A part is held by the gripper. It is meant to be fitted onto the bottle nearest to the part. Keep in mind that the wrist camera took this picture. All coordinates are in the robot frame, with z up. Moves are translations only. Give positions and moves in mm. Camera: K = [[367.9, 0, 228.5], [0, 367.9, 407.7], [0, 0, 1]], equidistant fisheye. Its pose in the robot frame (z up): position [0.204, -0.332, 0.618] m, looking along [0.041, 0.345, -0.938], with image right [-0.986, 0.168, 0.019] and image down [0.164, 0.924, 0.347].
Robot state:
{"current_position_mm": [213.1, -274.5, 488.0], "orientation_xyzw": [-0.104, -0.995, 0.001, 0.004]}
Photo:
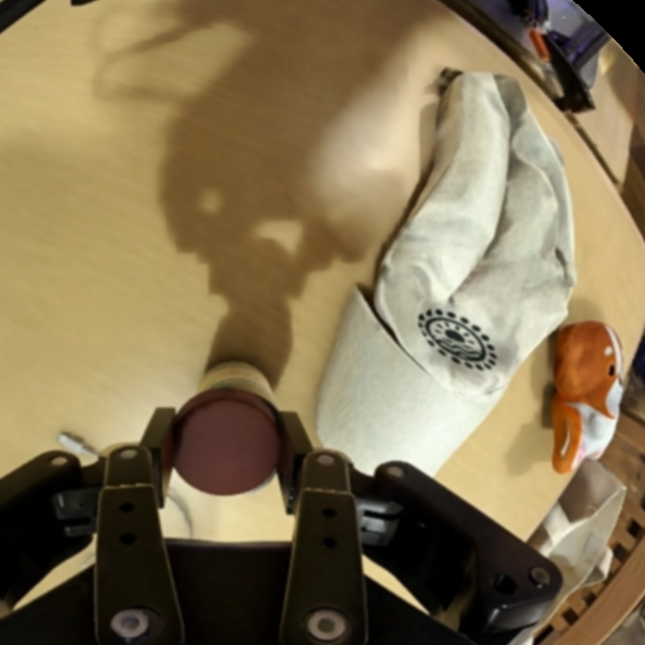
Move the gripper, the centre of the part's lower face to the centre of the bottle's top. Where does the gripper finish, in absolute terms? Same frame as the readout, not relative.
[209.2, -257.8, 478.3]
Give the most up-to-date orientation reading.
[-0.104, -0.995, 0.001, 0.004]
